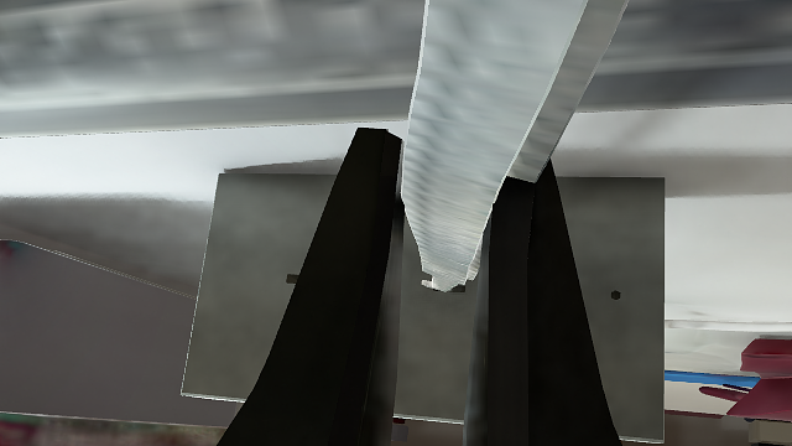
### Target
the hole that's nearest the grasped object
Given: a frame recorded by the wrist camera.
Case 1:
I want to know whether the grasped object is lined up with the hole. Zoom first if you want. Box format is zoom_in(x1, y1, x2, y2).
zoom_in(380, 200, 510, 330)
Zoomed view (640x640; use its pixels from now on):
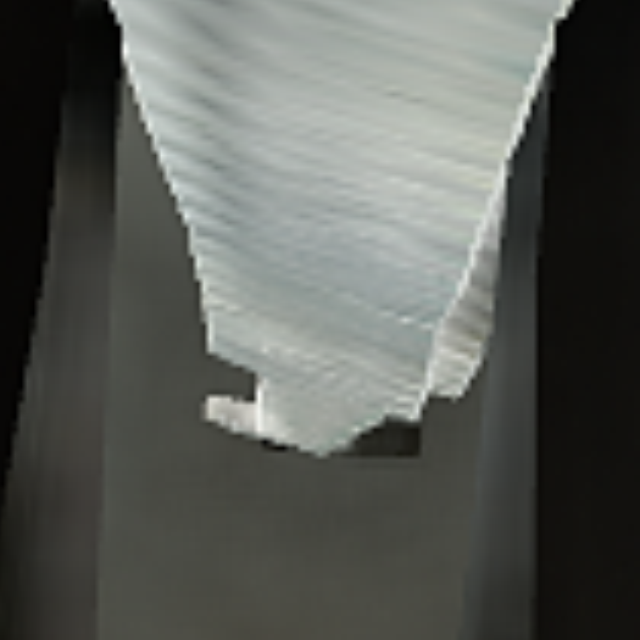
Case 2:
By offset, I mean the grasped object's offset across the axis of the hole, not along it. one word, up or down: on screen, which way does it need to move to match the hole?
up
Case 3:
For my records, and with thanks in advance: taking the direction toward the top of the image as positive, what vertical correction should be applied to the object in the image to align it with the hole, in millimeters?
+1.2 mm
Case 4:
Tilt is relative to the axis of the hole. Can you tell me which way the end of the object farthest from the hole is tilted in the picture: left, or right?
Right
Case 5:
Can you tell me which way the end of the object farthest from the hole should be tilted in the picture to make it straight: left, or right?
Left
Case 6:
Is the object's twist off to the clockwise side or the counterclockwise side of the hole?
clockwise
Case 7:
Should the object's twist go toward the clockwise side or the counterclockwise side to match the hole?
counterclockwise
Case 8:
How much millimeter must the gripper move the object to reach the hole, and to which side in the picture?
2.5 mm to the right
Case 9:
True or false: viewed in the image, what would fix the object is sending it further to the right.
True
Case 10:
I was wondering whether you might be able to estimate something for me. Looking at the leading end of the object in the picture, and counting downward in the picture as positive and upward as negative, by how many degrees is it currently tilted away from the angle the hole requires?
-7°
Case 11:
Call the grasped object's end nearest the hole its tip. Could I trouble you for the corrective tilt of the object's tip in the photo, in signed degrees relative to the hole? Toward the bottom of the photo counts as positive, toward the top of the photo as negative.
+7°
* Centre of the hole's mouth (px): (342,429)
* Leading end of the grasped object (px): (270,429)
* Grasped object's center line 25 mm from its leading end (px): (279,374)
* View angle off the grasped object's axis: 6°
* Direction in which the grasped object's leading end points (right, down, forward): [0.04, 0.18, 0.98]
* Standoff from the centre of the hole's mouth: 6.3 mm
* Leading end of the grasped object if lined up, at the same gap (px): (319,404)
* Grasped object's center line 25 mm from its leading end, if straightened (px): (156,313)
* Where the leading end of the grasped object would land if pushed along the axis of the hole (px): (294,454)
